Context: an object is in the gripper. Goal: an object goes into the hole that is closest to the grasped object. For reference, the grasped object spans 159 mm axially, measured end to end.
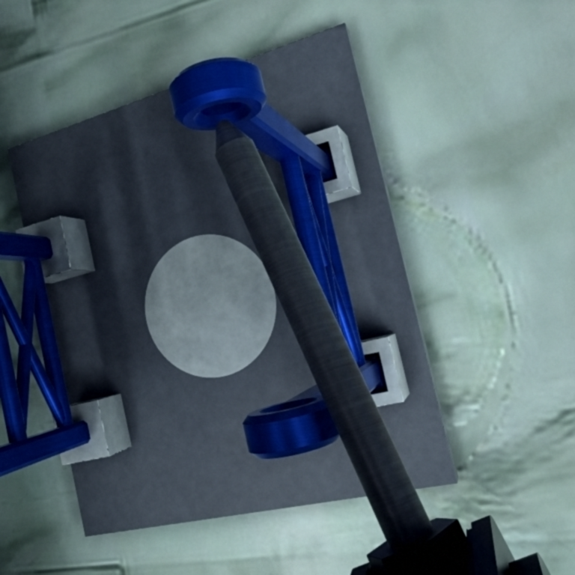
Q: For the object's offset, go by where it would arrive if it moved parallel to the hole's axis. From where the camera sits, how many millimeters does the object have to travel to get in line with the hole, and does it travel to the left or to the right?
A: 0.6 mm, to the right

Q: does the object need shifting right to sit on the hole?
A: yes

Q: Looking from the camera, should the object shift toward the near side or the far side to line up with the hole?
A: Far side

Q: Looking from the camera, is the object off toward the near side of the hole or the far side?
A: Near side

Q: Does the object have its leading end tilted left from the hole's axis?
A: Yes

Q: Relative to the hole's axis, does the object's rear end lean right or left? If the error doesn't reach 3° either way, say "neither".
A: Right

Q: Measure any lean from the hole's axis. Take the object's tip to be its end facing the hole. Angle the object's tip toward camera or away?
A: toward

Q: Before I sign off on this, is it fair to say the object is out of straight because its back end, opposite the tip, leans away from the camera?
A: No
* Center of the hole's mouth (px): [222, 114]
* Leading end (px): [222, 123]
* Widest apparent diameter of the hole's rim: 55 px
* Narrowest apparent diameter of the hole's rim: 20 px
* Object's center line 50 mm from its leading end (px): [290, 272]
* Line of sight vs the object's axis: 61°
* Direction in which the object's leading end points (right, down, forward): [-0.40, -0.89, 0.23]
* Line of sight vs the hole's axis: 70°
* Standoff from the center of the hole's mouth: 3.0 mm
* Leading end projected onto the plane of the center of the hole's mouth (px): [220, 113]
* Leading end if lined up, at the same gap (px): [224, 124]
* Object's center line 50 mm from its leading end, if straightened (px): [259, 287]
